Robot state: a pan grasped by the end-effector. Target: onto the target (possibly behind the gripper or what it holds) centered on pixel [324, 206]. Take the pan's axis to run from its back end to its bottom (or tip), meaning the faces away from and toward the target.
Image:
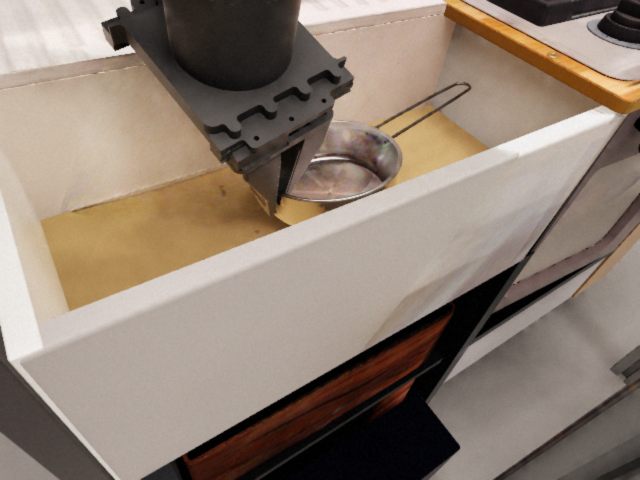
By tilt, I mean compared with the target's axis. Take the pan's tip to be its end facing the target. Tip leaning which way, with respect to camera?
Toward the camera.
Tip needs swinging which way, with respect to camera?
Away from the camera.
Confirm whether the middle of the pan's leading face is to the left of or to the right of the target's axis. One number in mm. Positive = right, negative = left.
1.6
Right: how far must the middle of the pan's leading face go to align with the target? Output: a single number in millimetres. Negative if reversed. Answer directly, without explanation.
-1.6
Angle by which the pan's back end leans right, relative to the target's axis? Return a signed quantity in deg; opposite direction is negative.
-9.3
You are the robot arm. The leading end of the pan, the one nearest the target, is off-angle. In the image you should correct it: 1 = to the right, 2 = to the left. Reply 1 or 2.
2
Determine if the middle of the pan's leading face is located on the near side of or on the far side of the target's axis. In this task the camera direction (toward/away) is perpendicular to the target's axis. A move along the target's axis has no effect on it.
Far side
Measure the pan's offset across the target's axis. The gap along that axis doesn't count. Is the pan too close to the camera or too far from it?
Too far
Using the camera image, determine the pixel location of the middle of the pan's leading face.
[328, 193]
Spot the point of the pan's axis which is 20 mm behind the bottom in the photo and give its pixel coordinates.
[327, 169]
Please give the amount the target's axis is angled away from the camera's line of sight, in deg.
47.0
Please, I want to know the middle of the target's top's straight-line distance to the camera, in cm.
32.4 cm
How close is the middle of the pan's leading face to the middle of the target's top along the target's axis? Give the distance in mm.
11.9 mm
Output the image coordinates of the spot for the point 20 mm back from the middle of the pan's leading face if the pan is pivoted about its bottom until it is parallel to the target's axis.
[332, 171]
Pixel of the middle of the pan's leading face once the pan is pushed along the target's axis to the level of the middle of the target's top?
[327, 205]
